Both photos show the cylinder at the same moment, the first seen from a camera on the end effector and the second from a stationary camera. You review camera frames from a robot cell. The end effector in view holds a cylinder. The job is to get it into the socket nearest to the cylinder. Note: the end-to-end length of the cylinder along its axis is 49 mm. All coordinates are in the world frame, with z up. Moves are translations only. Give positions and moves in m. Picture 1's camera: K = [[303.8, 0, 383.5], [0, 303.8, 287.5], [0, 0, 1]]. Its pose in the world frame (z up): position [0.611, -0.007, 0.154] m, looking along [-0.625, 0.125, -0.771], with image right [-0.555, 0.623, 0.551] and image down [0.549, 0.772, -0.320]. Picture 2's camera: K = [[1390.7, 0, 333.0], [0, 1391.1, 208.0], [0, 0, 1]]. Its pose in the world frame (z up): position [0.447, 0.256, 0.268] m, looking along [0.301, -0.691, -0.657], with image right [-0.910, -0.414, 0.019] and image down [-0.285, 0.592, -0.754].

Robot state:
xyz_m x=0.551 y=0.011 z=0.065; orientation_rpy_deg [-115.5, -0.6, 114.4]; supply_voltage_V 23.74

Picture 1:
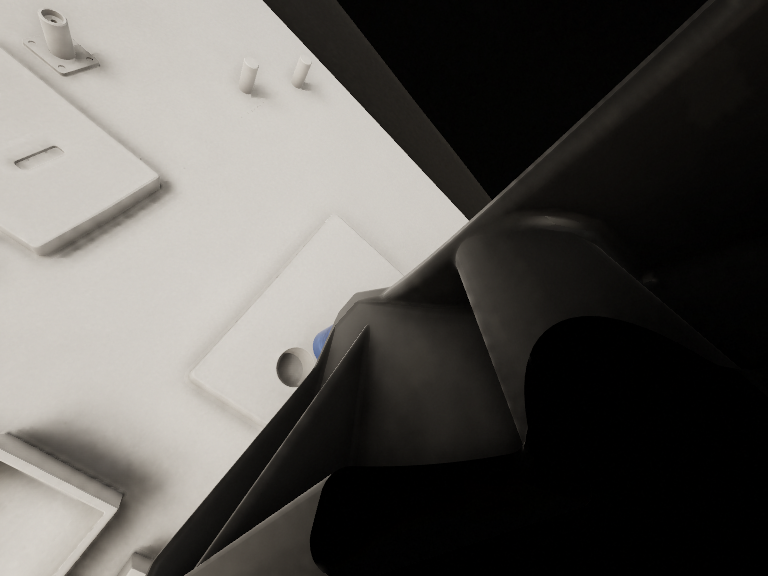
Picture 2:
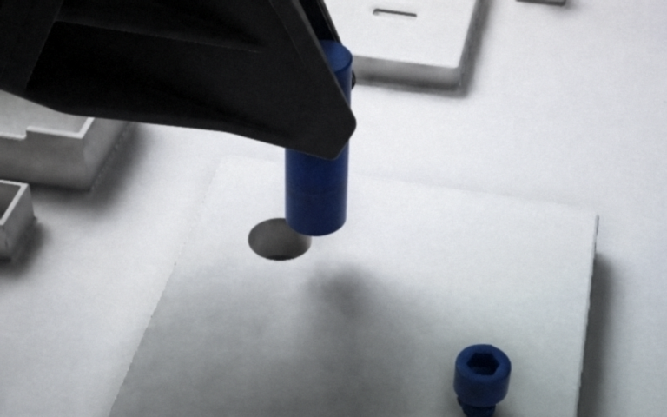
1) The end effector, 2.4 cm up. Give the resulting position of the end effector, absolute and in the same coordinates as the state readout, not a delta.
x=0.551 y=0.011 z=0.089
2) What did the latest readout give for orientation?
[-115.5, -0.6, 114.4]
